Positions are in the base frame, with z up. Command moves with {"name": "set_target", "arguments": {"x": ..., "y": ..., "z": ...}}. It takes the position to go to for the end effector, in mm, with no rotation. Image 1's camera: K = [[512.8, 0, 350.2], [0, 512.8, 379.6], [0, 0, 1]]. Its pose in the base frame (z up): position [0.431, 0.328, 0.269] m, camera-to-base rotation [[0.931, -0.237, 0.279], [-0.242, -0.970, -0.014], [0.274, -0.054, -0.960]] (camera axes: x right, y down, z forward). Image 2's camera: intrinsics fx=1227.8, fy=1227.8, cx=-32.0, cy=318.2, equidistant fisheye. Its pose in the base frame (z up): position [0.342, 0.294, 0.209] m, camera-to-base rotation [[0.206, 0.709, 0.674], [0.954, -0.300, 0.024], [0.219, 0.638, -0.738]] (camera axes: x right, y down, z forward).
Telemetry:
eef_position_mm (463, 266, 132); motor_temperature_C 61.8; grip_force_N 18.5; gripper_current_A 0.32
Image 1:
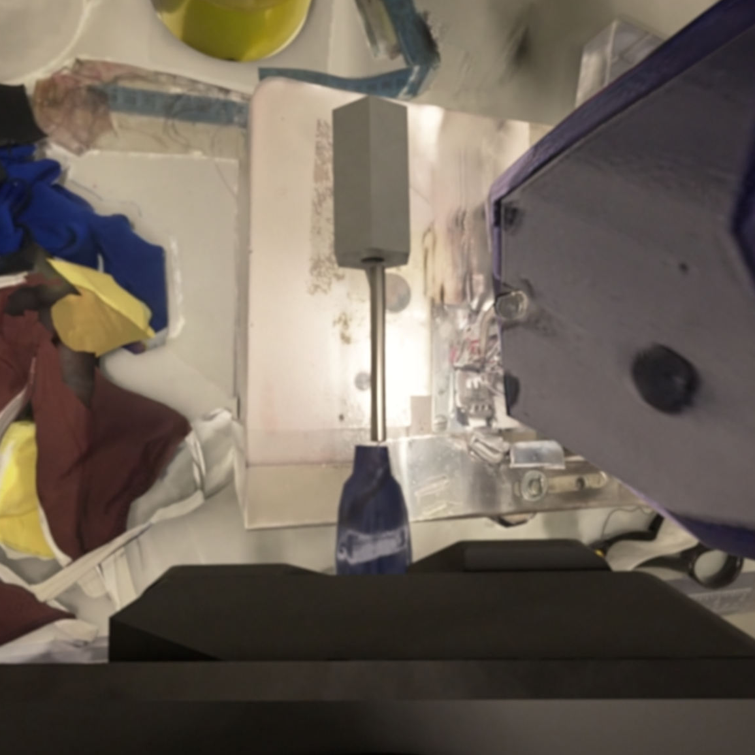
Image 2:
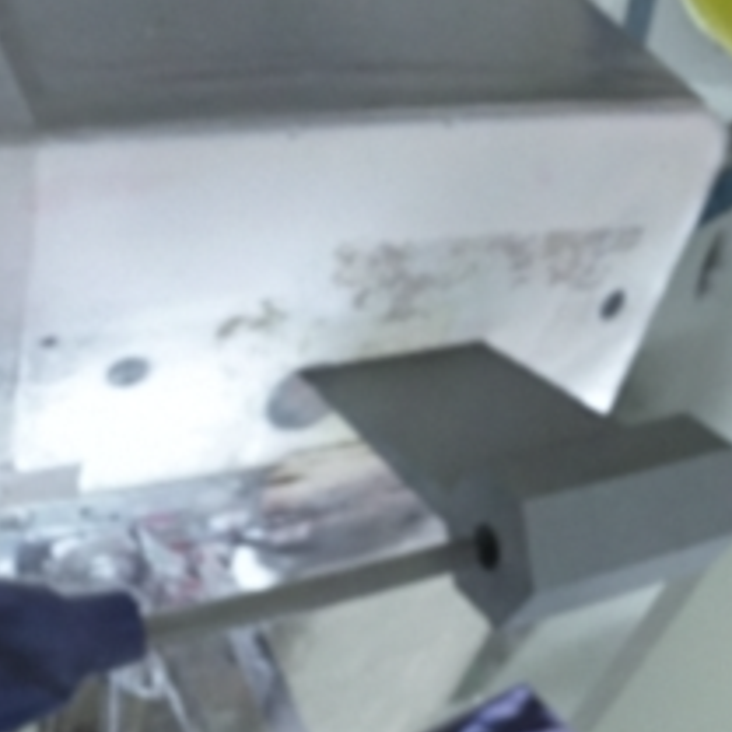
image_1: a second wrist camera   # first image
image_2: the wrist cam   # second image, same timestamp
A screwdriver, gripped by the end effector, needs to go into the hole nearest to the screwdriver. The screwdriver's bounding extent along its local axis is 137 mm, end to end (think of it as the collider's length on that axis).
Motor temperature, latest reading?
61.8 C
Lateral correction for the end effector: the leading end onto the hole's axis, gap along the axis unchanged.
{"name": "set_target", "arguments": {"x": 461, "y": 266, "z": 133}}
